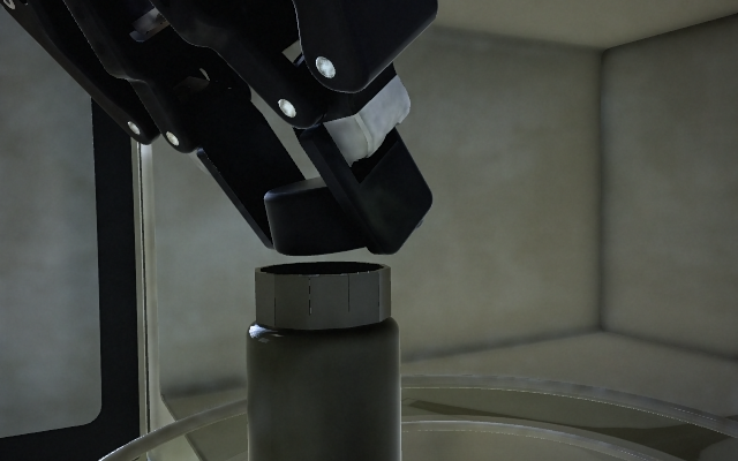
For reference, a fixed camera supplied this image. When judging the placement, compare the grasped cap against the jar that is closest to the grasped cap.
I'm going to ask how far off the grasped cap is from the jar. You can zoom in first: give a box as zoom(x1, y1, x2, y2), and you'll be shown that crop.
zoom(210, 130, 510, 430)
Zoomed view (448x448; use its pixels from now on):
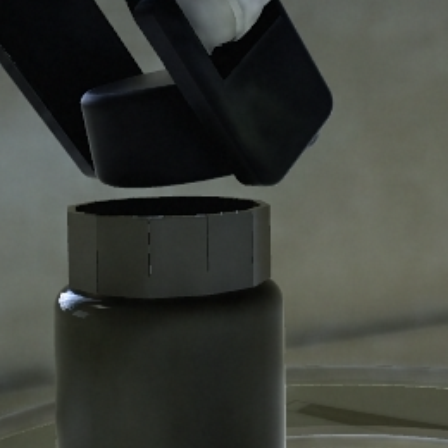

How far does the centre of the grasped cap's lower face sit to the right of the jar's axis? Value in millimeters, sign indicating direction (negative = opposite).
8

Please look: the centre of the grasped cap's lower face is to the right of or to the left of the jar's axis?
right

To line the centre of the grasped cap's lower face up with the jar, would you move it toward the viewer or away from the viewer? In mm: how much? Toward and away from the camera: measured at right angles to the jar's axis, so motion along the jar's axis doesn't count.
Can't tell exactly from this view: somewhere between 10 mm toward and 3 mm away. A closer look or another angle would help.

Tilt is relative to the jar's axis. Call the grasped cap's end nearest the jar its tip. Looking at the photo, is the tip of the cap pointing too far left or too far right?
It's pointing too far right.

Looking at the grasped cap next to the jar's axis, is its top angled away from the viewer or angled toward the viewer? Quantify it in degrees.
6.6 degrees toward

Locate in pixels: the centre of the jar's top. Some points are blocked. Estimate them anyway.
(167, 205)

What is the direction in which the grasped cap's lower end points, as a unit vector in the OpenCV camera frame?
[0.18, 0.97, 0.17]

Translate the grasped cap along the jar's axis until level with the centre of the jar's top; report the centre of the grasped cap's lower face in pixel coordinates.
(210, 201)
